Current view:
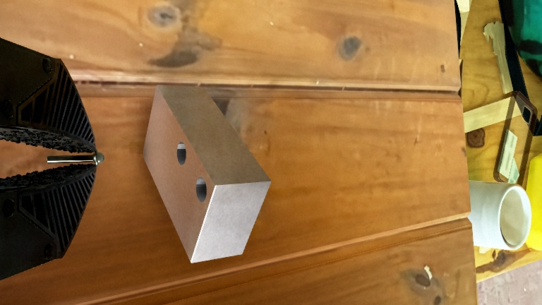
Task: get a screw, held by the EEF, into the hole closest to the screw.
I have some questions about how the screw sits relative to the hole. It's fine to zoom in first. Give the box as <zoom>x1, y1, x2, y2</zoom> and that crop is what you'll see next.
<zoom>20, 50, 230, 260</zoom>
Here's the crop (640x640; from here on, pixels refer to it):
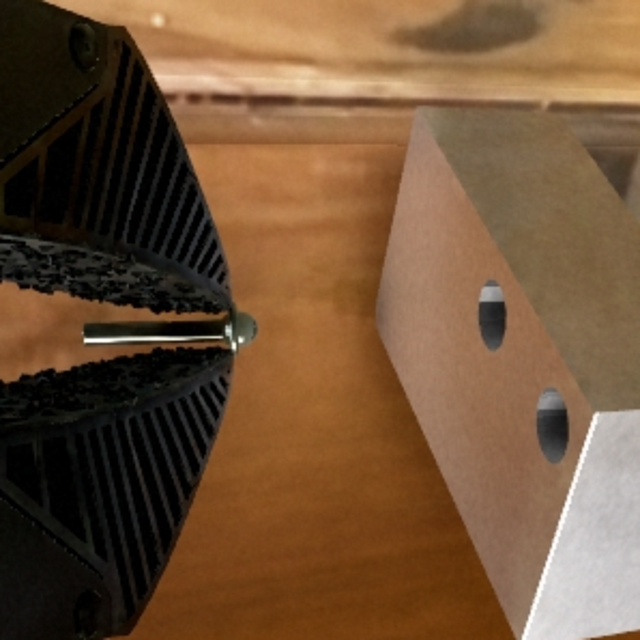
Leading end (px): [257, 328]
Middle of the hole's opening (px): [492, 315]
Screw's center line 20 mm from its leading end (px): [105, 334]
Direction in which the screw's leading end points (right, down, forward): [0.93, -0.03, 0.37]
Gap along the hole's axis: 33 mm
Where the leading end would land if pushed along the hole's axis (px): [474, 321]
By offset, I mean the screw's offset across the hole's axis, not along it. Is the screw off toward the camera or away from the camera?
away from the camera
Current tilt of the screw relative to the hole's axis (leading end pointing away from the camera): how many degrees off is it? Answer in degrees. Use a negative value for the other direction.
-12
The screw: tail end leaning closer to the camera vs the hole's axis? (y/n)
No
